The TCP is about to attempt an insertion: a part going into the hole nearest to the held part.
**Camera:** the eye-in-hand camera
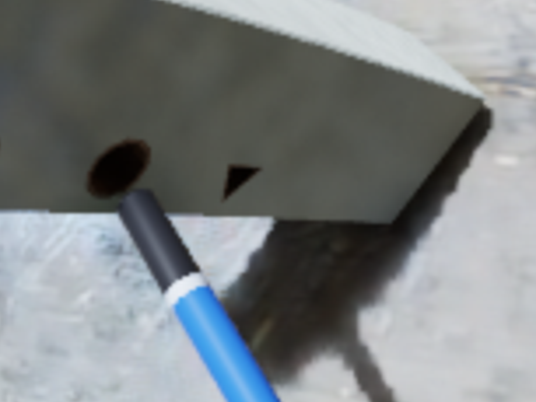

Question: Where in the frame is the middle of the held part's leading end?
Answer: x=131, y=196

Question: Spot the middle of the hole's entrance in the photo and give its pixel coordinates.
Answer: x=118, y=169

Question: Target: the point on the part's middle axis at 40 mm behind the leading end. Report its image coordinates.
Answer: x=244, y=387

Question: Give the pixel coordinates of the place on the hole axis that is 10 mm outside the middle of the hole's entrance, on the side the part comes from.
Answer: x=150, y=206

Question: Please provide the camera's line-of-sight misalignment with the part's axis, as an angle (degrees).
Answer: 61°

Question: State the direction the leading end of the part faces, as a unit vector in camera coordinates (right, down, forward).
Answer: [-0.50, -0.80, 0.33]

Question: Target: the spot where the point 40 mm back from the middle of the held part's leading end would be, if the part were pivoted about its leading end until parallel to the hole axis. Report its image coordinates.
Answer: x=269, y=361

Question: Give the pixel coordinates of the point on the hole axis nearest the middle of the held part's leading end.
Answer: x=124, y=176

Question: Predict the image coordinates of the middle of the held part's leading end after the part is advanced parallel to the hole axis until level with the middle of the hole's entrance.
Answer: x=125, y=189

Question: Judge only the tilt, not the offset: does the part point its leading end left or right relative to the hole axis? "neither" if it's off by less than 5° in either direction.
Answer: Right

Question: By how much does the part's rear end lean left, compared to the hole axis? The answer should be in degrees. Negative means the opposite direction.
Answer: 8

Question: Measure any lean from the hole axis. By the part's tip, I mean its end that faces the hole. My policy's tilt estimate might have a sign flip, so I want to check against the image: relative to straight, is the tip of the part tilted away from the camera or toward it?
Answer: The tip is tilted toward the camera.

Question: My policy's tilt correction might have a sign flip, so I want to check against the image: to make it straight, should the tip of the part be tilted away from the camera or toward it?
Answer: The tip should be tilted away from the camera.

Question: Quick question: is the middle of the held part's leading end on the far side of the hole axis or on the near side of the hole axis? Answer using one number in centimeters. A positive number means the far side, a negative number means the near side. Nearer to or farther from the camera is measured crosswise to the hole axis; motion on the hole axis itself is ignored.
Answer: 0.61

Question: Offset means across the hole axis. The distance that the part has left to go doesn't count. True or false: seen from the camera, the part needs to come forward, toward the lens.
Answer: True
